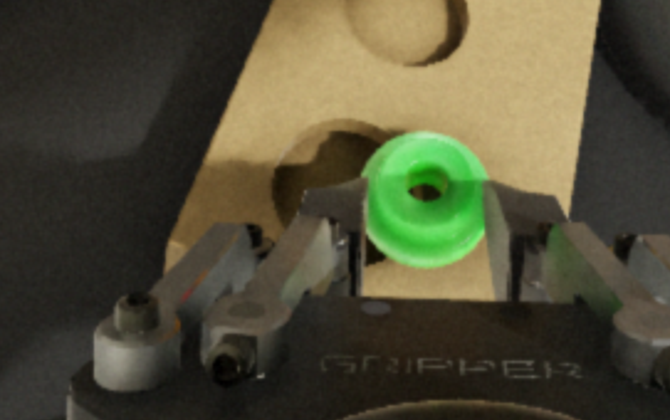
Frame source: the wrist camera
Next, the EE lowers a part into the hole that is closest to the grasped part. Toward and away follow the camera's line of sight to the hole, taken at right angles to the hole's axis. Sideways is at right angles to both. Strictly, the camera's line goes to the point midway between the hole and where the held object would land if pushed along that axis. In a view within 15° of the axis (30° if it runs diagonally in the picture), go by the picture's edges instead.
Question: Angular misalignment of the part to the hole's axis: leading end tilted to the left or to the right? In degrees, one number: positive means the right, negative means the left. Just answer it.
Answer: 12
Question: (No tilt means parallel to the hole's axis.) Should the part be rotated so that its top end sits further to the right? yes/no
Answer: yes
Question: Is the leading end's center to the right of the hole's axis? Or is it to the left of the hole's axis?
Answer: right
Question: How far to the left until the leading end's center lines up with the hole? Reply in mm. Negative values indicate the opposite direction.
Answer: 17.8
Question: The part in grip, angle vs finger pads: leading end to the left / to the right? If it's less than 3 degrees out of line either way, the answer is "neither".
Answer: neither
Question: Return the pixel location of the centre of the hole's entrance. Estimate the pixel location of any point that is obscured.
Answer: (348, 189)
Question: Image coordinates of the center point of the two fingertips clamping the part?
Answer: (425, 184)
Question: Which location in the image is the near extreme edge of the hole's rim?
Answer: (307, 254)
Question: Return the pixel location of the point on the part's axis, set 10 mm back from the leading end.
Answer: (425, 185)
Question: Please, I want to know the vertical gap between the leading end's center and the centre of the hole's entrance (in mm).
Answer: 5.4
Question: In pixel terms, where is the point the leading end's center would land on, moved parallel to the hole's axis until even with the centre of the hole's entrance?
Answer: (418, 210)
